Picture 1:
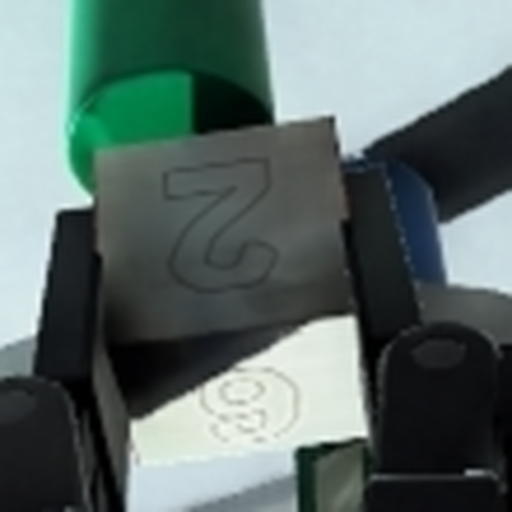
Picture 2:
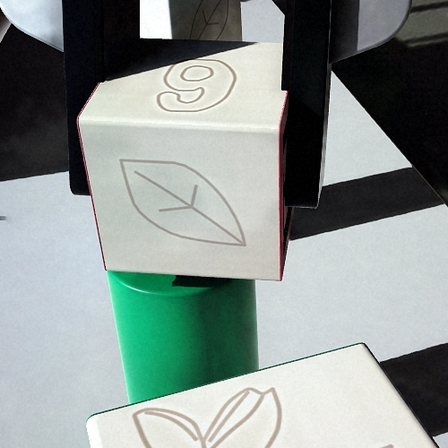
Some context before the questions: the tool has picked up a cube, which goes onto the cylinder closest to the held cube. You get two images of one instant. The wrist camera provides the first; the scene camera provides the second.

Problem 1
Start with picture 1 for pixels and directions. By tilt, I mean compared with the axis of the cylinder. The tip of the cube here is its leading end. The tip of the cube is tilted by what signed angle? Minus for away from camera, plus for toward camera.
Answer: +5°
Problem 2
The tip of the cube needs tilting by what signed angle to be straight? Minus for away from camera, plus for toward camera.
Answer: -5°
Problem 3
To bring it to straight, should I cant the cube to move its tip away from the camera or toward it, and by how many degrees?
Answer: Tip away from the camera, 5°
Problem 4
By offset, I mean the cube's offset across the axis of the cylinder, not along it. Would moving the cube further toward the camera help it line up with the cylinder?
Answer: Yes
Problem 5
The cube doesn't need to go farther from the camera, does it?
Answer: No, it doesn't.
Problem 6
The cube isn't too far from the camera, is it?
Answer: Yes, it is.
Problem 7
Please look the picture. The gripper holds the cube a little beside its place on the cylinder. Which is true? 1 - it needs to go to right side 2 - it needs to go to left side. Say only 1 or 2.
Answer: 2
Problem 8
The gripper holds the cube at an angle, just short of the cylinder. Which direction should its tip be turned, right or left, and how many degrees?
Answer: Right, 2 degrees
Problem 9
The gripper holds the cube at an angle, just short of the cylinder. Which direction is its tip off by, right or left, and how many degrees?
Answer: Left, 2 degrees
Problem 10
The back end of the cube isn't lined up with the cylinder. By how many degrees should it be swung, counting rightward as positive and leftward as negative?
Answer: -2°
